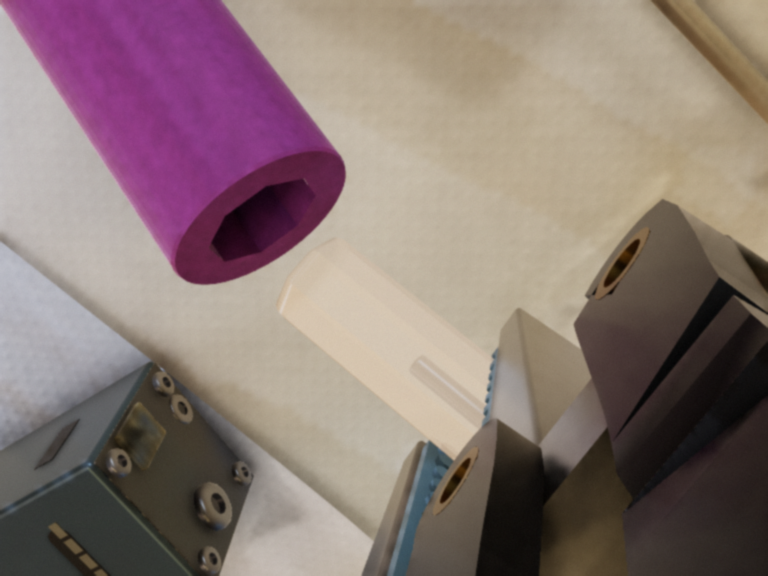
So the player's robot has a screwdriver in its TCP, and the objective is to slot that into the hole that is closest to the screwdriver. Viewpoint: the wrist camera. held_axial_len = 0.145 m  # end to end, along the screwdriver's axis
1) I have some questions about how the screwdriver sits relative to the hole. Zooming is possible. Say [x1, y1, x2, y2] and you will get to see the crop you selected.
[140, 80, 560, 500]
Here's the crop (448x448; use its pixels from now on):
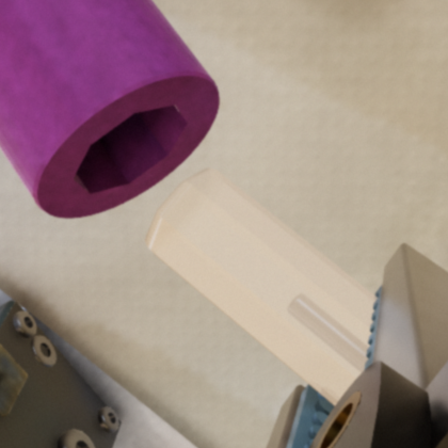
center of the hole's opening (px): [131, 150]
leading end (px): [177, 206]
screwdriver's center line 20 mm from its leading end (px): [282, 292]
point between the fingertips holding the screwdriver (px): [408, 384]
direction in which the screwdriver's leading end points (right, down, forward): [-0.75, -0.60, 0.25]
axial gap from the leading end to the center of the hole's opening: 7 mm
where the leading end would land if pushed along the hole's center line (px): [153, 172]
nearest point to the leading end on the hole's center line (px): [157, 186]
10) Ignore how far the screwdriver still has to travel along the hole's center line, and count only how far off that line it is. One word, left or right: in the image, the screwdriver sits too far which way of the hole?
right
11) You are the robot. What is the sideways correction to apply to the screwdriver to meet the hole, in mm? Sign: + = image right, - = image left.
-1 mm
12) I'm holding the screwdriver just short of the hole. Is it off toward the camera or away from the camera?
It's off away from the camera.
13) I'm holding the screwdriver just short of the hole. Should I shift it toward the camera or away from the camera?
I should shift it toward the camera.
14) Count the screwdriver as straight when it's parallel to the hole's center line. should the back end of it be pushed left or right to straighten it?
left
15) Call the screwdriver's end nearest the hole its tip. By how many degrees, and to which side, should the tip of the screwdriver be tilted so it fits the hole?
14° to the right
